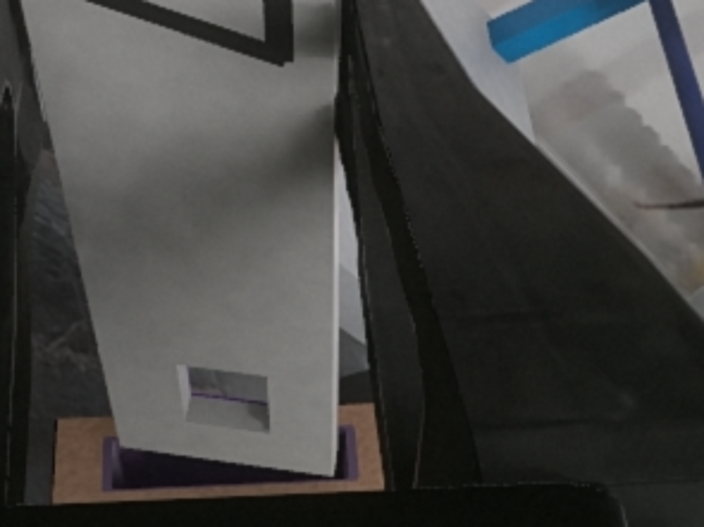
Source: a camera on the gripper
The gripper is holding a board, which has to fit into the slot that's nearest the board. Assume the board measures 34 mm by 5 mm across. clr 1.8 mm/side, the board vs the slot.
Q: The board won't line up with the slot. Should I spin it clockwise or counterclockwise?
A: Spin it 11° counterclockwise.

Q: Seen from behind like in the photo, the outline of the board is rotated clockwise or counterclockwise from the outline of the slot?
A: clockwise

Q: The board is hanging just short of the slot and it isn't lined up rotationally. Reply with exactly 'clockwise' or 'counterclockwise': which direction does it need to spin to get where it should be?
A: counterclockwise
